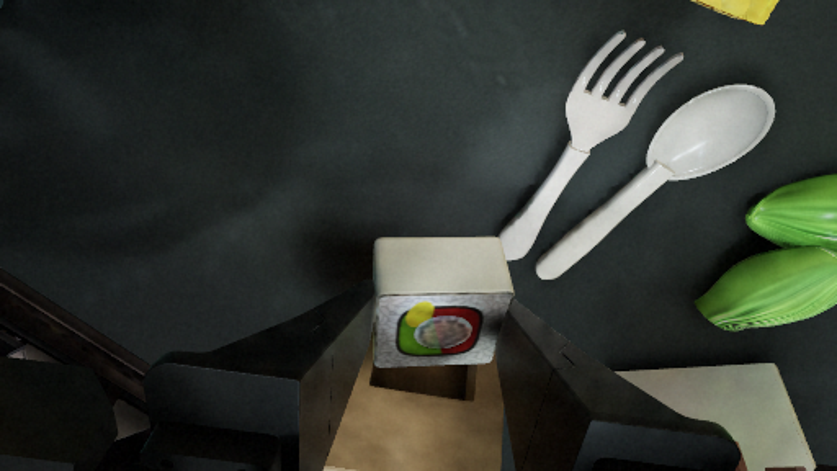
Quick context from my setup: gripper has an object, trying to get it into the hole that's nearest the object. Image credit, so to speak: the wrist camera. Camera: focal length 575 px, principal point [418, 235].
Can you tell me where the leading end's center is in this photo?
[429, 337]
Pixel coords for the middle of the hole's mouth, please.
[425, 363]
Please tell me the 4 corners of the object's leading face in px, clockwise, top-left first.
[372, 311], [479, 308], [490, 364], [374, 368]
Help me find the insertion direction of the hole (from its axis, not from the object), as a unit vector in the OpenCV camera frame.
[-0.11, 0.51, 0.86]
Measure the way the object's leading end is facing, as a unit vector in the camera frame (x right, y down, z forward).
[-0.07, 0.69, 0.72]
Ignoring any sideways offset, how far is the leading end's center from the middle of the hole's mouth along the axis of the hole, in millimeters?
32 mm
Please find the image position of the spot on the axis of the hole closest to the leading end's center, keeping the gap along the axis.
[437, 332]
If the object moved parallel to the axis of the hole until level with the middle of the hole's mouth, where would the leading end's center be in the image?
[418, 368]
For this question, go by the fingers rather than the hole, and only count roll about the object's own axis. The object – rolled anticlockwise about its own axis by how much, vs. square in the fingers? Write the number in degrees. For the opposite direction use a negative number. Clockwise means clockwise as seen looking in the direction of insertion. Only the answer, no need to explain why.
10.2
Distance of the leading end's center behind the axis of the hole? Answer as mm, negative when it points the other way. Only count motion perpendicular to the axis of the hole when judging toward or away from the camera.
-3
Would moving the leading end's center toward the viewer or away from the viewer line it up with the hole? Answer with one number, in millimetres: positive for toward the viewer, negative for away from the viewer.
-3
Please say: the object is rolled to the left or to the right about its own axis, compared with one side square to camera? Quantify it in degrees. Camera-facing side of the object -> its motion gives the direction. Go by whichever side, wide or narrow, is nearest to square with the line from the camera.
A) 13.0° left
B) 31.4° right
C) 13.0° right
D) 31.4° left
C
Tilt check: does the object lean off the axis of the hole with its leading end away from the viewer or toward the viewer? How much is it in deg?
12.0° toward
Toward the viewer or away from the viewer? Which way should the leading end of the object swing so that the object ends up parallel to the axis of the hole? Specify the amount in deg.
12.0° away
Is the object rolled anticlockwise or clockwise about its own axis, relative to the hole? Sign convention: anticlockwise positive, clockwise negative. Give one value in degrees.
10.7
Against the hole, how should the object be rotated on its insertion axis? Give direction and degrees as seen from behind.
Clockwise 10.7°
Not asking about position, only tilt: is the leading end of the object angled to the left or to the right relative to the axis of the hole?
Right
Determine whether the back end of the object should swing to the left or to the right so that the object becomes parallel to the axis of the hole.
Right
